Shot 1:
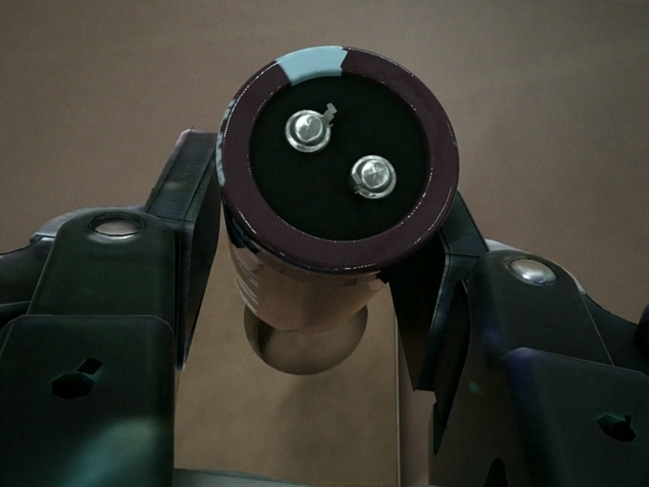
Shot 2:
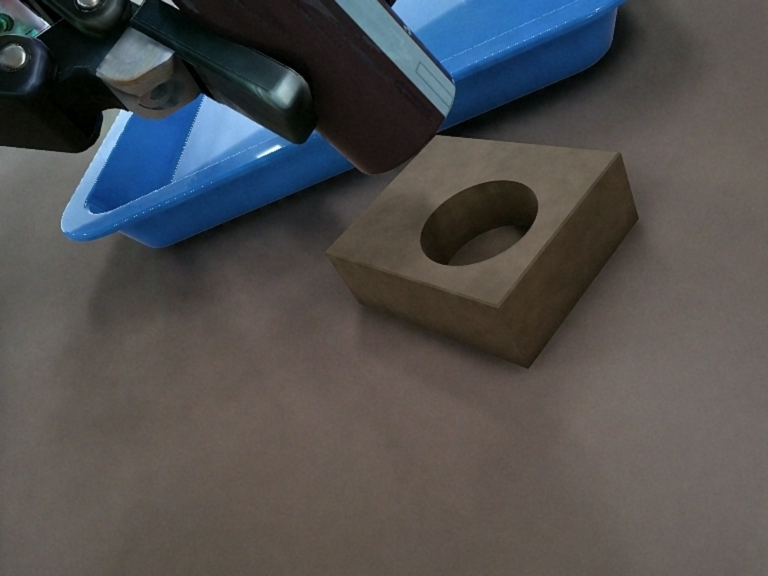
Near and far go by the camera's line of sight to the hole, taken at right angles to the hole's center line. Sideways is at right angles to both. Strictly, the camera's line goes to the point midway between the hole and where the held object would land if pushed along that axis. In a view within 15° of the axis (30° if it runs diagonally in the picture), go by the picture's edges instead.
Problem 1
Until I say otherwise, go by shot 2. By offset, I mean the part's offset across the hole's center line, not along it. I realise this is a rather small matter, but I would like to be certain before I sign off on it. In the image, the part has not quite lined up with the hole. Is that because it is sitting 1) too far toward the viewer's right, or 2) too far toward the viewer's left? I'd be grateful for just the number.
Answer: 2
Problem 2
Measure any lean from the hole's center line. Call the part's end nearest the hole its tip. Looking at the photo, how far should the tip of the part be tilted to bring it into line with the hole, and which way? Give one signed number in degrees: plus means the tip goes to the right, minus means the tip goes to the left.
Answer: -17°
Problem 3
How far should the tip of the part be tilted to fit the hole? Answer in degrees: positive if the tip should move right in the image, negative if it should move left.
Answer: -17°
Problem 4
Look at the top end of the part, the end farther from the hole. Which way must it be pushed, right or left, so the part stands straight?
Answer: Right
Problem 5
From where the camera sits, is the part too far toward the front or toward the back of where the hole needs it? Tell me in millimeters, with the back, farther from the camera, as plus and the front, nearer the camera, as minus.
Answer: -2.3 mm
